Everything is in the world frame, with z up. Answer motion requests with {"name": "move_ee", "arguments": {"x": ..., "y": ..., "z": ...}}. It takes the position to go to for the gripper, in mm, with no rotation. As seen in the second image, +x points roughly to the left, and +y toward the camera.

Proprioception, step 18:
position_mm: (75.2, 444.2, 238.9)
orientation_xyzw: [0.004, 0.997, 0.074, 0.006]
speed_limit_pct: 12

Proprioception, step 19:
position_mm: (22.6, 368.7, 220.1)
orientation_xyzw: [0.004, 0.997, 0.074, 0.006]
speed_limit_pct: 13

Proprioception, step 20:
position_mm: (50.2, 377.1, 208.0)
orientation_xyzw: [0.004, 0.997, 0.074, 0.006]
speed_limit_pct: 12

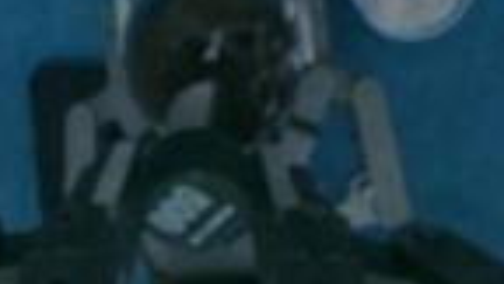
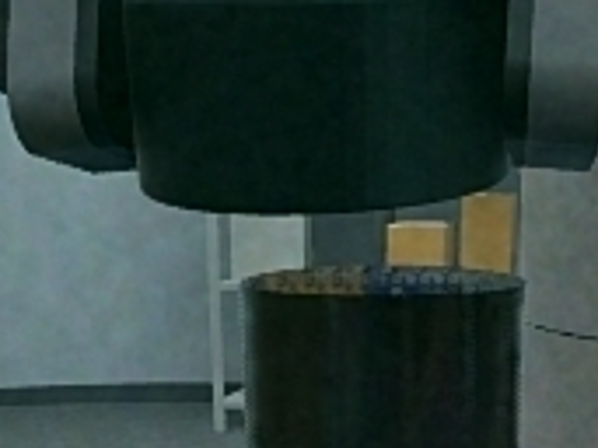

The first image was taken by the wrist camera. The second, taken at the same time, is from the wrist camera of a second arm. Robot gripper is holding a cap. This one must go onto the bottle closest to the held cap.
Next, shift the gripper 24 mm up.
{"name": "move_ee", "arguments": {"x": 50.2, "y": 377.1, "z": 232.0}}
